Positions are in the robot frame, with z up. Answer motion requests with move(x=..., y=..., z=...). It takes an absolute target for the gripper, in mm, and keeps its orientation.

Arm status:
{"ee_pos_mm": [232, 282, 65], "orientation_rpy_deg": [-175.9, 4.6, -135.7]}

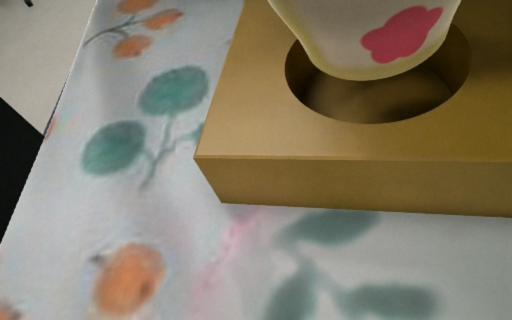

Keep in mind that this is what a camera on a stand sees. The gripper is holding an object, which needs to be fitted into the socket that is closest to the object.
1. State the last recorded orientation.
[-175.9, 4.6, -135.7]
